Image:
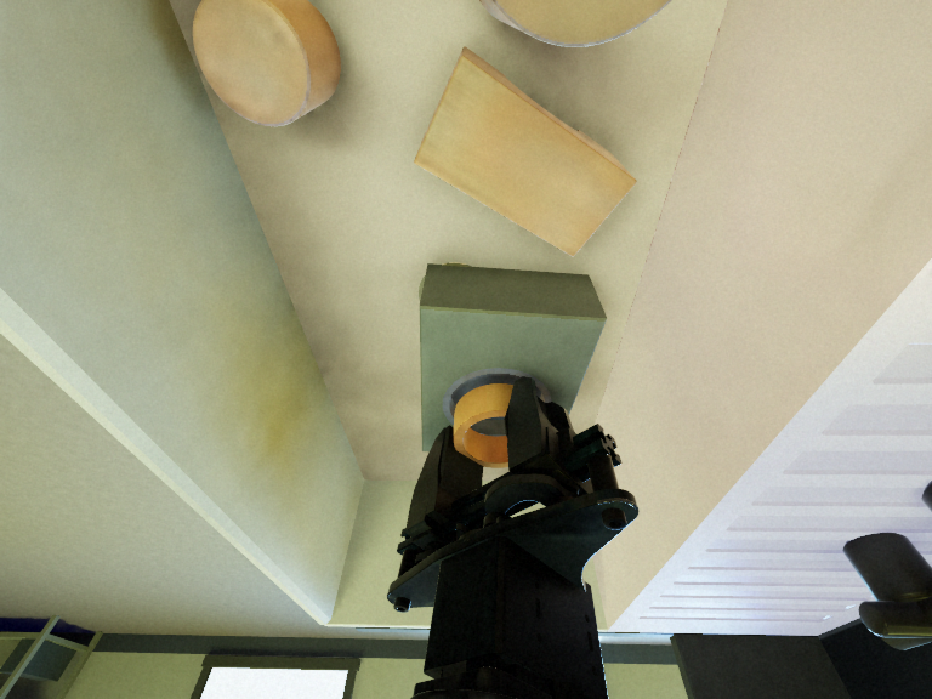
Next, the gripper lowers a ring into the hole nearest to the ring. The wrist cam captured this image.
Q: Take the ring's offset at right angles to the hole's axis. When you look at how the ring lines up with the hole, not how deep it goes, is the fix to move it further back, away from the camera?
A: No

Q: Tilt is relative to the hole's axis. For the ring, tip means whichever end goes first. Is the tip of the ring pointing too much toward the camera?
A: No

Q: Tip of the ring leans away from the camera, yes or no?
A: Yes
